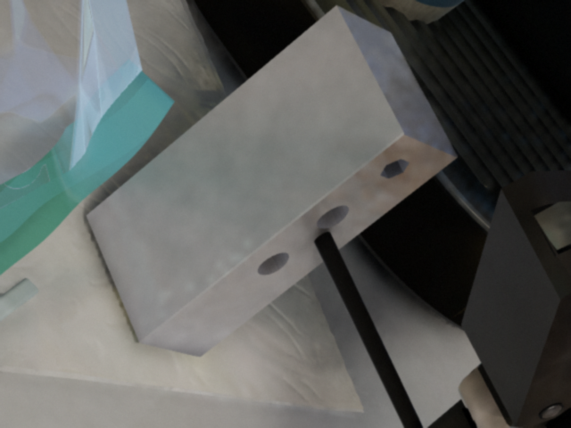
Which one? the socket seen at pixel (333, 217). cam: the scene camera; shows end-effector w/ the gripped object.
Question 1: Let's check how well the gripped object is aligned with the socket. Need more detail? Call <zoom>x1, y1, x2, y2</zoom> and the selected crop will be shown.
<zoom>250, 150, 450, 350</zoom>
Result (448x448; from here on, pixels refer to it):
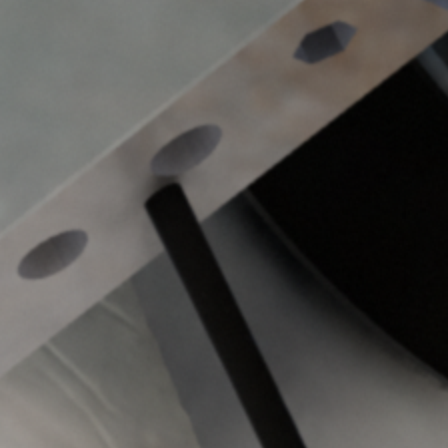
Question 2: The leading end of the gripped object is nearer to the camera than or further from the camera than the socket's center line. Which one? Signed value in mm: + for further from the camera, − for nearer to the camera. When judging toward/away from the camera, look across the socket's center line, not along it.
+6.8
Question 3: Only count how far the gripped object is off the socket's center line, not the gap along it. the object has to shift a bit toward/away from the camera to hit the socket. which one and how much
toward, 6.8 mm
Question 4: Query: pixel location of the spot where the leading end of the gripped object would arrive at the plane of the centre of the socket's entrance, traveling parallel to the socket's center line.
(161, 194)
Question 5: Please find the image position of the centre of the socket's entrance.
(187, 150)
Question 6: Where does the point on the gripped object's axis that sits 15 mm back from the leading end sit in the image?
(215, 303)
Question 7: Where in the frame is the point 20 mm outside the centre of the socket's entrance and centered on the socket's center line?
(259, 295)
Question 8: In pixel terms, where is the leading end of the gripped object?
(163, 196)
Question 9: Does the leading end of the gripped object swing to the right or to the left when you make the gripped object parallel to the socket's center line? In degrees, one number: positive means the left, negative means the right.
0
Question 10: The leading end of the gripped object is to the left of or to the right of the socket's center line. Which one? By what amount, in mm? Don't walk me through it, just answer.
Left, 4.7 mm
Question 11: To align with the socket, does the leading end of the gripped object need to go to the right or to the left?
Right
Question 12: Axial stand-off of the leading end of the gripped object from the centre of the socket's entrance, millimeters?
0.3 mm
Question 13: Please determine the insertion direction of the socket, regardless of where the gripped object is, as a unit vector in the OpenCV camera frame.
[-0.38, -0.79, 0.48]
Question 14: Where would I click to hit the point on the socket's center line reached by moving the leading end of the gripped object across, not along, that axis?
(188, 152)
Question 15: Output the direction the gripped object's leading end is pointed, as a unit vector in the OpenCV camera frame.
[-0.37, -0.79, 0.49]
